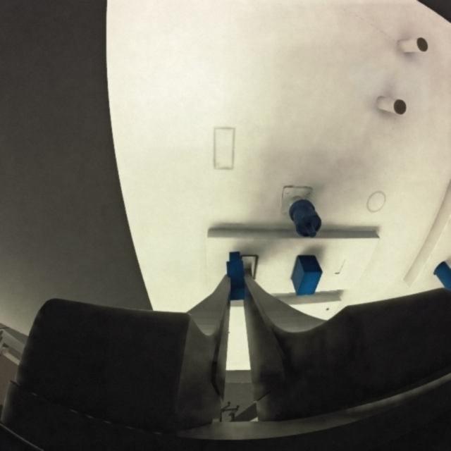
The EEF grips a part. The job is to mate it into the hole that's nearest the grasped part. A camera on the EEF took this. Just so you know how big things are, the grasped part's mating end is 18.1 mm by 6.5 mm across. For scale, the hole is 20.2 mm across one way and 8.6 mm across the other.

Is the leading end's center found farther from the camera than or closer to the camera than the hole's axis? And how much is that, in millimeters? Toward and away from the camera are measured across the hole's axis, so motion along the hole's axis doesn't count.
closer, 6.5 mm
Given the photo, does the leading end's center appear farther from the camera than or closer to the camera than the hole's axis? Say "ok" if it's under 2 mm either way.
closer
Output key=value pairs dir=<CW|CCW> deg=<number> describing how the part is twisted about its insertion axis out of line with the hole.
dir=CCW deg=8
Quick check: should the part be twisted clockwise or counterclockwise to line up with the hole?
clockwise
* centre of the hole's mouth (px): [247, 268]
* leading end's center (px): [235, 262]
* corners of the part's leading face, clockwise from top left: [229, 252], [239, 251], [242, 272], [232, 273]
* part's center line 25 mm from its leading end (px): [237, 293]
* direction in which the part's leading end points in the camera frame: [0.01, -0.54, 0.84]
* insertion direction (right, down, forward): [-0.01, -0.55, 0.83]
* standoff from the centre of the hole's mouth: 0.3 mm
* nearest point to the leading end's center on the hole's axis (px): [247, 268]
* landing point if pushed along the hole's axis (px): [235, 262]
